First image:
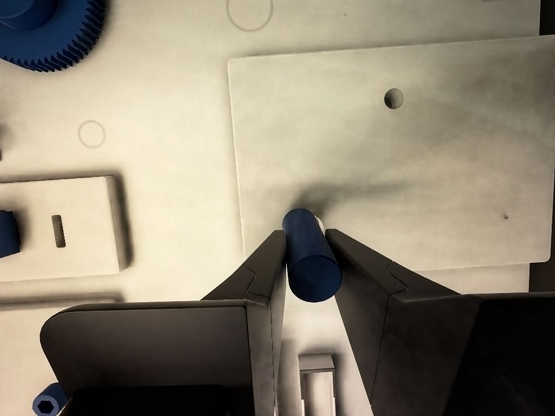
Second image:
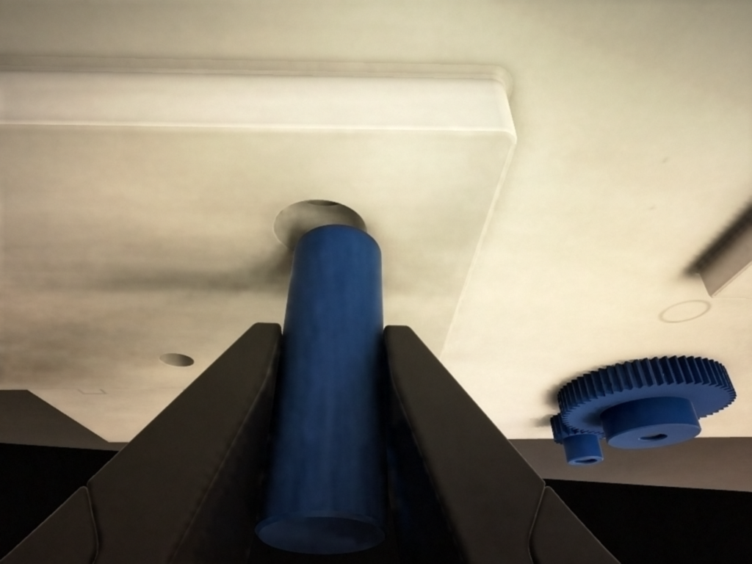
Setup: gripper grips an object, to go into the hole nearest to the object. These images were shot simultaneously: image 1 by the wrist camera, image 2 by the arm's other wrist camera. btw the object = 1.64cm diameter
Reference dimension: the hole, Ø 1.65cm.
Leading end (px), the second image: (338, 255)
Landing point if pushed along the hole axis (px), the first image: (298, 223)

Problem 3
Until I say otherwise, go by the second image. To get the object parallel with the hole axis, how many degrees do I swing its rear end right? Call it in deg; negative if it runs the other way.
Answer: +1
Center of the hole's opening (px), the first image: (306, 230)

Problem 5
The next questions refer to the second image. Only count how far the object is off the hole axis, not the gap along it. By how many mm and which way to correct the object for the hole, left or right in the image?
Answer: 3.5 mm left
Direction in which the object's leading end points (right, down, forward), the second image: [-0.01, -0.74, 0.67]
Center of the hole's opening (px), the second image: (320, 231)
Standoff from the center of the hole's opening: 2.7 mm
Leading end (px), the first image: (299, 224)
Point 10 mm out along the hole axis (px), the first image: (308, 235)
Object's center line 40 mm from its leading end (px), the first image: (311, 265)
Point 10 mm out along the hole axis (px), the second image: (317, 276)
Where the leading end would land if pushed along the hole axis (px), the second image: (338, 243)

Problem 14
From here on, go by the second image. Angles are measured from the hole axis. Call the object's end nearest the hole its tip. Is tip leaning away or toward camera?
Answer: away

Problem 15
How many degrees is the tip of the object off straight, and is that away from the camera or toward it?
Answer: 10°, away from the camera
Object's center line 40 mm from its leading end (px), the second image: (326, 464)

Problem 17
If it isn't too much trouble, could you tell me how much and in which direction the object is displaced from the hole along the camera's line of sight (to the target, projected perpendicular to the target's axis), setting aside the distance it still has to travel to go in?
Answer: 3.6 mm away from the camera

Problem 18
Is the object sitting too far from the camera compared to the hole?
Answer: Yes
